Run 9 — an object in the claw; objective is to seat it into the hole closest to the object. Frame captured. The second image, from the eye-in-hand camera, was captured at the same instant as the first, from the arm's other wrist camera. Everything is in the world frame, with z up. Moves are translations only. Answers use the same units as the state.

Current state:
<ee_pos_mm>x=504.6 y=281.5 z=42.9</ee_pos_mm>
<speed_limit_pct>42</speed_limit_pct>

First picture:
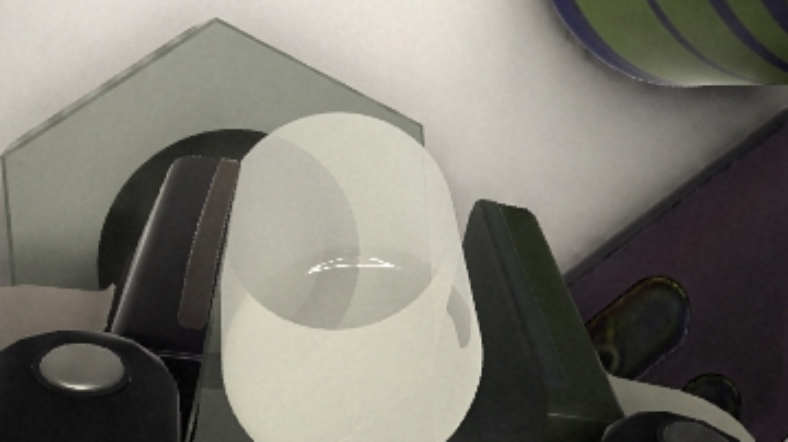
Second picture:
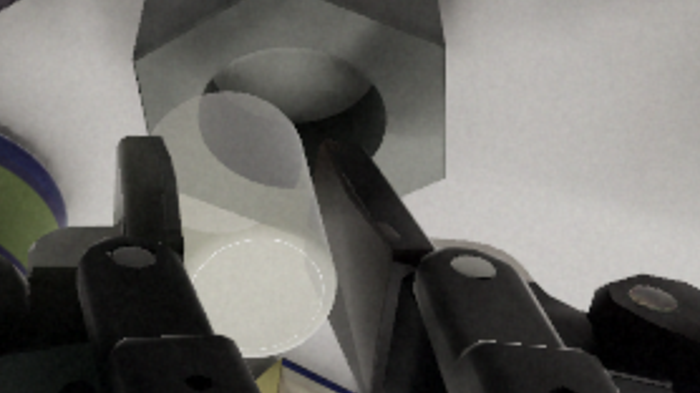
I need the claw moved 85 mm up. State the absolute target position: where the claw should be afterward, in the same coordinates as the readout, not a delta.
x=504.6 y=281.5 z=127.9
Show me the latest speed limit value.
42%
